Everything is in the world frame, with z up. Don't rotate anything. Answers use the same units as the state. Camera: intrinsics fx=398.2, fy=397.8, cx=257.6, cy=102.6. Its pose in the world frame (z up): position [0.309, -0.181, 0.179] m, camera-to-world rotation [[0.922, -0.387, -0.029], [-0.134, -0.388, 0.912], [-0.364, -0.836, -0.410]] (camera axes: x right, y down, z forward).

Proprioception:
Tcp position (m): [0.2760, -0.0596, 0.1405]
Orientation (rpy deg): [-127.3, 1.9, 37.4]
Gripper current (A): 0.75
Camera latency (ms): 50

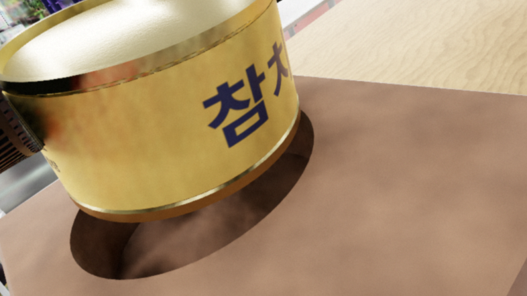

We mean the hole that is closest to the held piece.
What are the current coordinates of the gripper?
[0.2760, -0.0596, 0.1405]
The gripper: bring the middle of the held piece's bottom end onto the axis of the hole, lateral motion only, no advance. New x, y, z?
[0.2752, -0.0713, 0.1405]
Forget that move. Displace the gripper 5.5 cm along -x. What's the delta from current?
[-0.0550, 0.0000, 0.0000]
